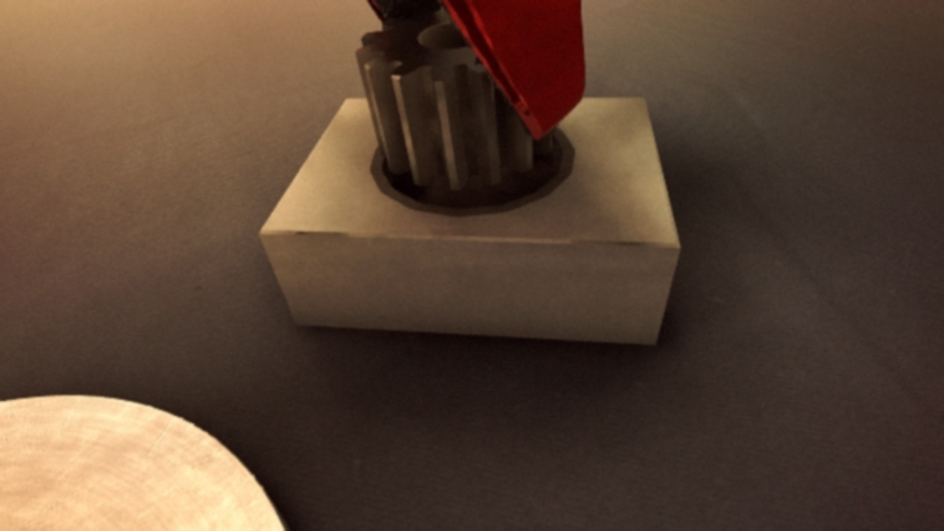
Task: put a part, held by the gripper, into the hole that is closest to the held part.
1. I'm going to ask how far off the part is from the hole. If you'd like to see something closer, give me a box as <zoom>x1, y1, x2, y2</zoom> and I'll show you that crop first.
<zoom>300, 0, 660, 360</zoom>
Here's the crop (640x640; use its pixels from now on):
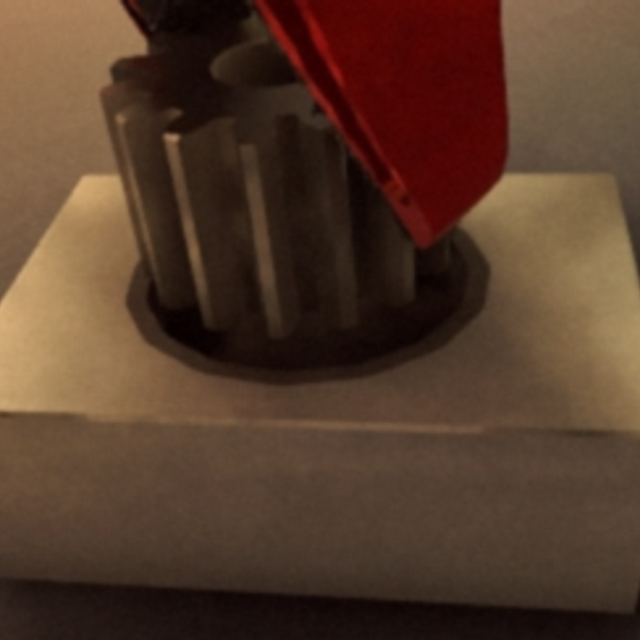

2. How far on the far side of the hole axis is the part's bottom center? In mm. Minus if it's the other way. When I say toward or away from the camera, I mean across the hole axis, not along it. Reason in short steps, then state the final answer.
Bottom at (299, 247), hole at (306, 275)
Gap along the axis ≈ 3.4 mm
Pushed straight in, it lands at (300, 268)
Its miss has a component of 7.1 px away from the camera
Scale that way ≈ 3.73 px/mm
Offset = 7.1 / 3.73 = 1.9 mm
So: 1.9

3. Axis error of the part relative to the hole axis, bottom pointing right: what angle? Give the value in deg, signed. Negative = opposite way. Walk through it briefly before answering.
Bottom at (299, 247)
20 mm back along its center line: (281, 103)
If it were straight, that would be at (288, 101)
The difference has a component of 7.3 px left
At about 8.14 px/mm, that's 7.3 / 8.14 = 0.9 mm
Its rear end leans asin(0.9 / 20) = 3° that way, so its bottom points right
So: 3
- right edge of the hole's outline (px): (467, 263)
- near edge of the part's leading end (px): (305, 338)
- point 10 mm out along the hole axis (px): (302, 208)
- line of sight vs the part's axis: 60 deg
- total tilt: 3 deg
